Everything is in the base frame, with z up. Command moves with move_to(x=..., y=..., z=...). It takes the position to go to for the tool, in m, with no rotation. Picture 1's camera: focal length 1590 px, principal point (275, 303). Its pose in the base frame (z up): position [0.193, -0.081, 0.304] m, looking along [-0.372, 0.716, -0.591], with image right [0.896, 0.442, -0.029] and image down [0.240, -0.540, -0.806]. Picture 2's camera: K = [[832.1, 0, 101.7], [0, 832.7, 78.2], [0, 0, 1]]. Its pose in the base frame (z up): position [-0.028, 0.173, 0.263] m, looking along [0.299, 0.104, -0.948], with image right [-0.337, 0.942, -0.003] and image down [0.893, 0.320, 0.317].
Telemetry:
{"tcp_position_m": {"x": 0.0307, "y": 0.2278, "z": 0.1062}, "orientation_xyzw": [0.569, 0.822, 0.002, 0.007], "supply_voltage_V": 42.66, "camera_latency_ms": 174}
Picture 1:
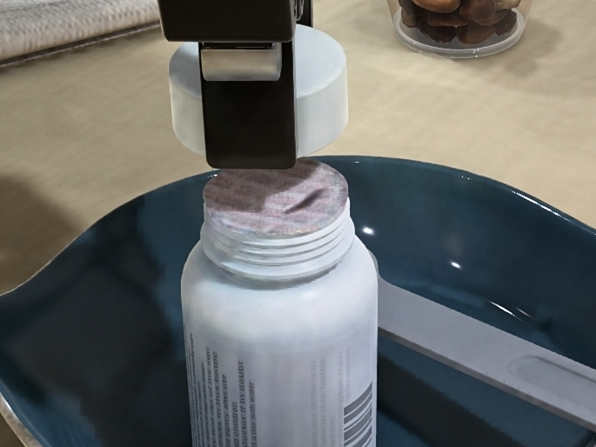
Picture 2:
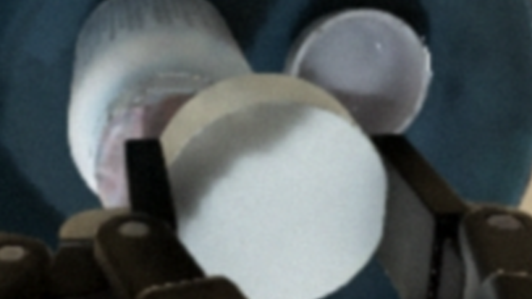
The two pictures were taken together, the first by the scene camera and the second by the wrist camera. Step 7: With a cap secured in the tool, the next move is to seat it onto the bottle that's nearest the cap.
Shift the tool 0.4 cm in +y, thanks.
move_to(x=0.0307, y=0.2318, z=0.1062)
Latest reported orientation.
[0.569, 0.822, 0.002, 0.007]
